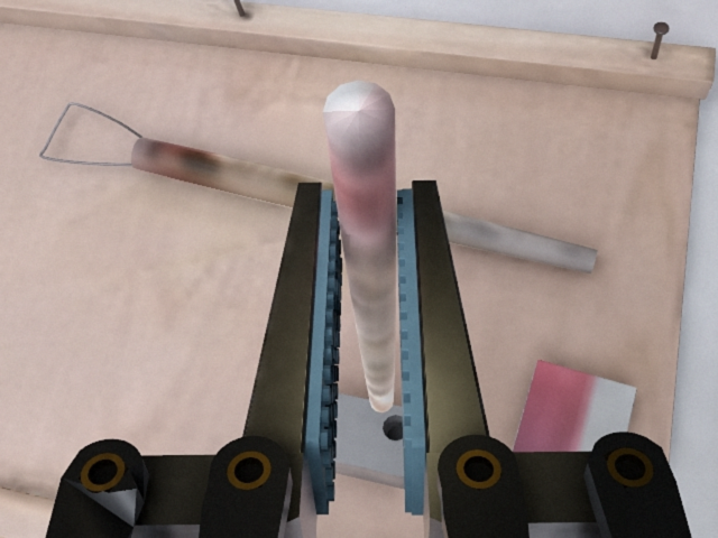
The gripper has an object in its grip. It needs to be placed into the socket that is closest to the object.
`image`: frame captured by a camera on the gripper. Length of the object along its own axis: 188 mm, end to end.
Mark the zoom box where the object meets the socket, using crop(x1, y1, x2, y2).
crop(340, 340, 460, 460)
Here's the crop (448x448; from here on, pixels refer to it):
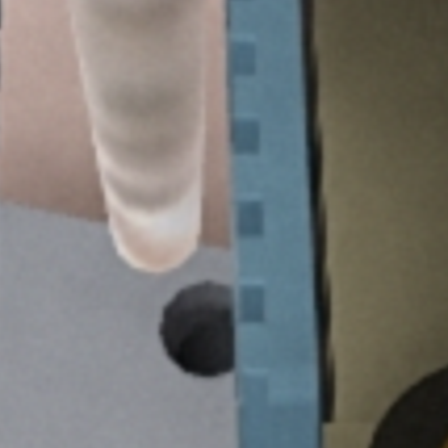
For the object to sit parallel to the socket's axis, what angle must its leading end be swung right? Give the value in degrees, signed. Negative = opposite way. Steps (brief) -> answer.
Leading end at (155, 228)
50 mm back along its center line: (144, 82)
If it were straight, that would be at (100, 75)
The difference has a component of 43.8 px right
At about 12.16 px/mm, that's 43.8 / 12.16 = 3.6 mm
Its top leans asin(3.6 / 50) = 4° that way, so its leading end points left
So: 4
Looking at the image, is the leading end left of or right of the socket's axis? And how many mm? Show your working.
Leading end at (155, 228), socket at (208, 329)
Gap along the axis ≈ 34.3 mm
Pushed straight in, it lands at (185, 309)
Its miss has a component of 22.6 px left
Scale that way ≈ 9.39 px/mm
Offset = 22.6 / 9.39 = 2.4 mm
So: left, 2.4 mm
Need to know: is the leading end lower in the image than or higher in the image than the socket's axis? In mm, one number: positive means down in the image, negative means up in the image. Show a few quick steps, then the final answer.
Leading end at (155, 228), socket at (208, 329)
Gap along the axis ≈ 34.3 mm
Pushed straight in, it lands at (185, 309)
Its miss has a component of 20.0 px up in the image
Scale that way ≈ 9.33 px/mm
Offset = 20.0 / 9.33 = 2.1 mm
So: -2.1
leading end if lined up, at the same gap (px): (180, 249)
